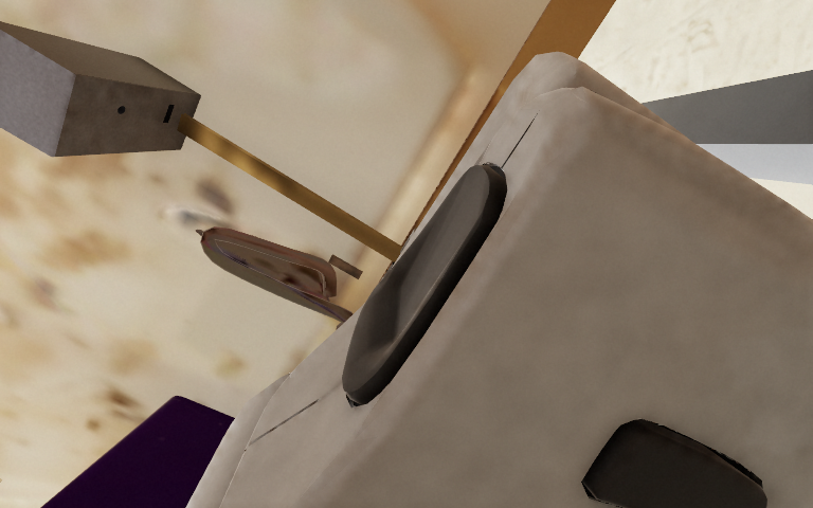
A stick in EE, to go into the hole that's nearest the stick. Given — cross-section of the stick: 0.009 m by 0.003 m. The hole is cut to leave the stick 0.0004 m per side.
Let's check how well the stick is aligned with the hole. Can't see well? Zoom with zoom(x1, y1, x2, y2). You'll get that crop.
zoom(150, 70, 260, 180)
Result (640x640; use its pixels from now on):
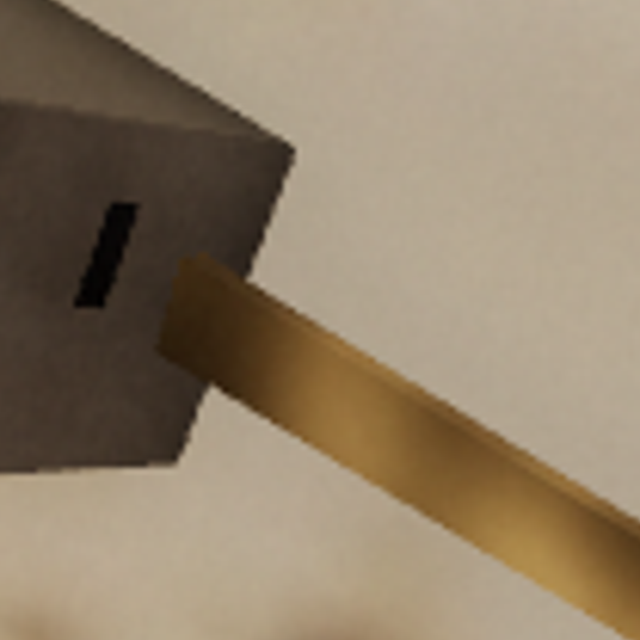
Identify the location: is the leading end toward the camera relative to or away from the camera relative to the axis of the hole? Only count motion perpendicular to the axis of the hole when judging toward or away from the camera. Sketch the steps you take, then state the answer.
Leading end at (180, 303), hole at (107, 255)
Gap along the axis ≈ 5.1 mm
Pushed straight in, it lands at (126, 270)
Its miss has a component of 23.9 px away from the camera
Scale that way ≈ 7.55 px/mm
Offset = 23.9 / 7.55 = 3.2 mm
=> away
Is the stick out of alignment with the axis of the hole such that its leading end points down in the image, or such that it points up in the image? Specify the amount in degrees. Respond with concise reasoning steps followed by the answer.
Leading end at (180, 303)
30 mm back along its center line: (489, 492)
If it were straight, that would be at (491, 491)
The difference has a component of 1.6 px down in the image
At about 11.45 px/mm, that's 1.6 / 11.45 = 0.1 mm
Its back end leans asin(0.1 / 30) = 0° that way
=> 0°
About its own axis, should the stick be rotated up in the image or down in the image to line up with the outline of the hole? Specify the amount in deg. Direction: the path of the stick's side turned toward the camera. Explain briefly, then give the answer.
Across its leading end, its midline runs from (166, 350) to (193, 255)
Matched to the hole, that would run from (162, 350) to (197, 255)
So it's rolled about 7° down in the image
=> up, 7°
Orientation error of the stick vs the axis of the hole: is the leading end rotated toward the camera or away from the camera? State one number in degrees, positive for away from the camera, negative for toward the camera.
1
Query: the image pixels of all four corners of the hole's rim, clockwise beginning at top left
(110, 200), (141, 204), (103, 308), (73, 307)
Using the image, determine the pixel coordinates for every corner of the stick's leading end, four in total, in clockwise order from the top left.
(181, 256), (205, 254), (179, 348), (154, 351)
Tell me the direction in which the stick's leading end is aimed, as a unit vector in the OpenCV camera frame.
[-0.85, -0.52, -0.08]
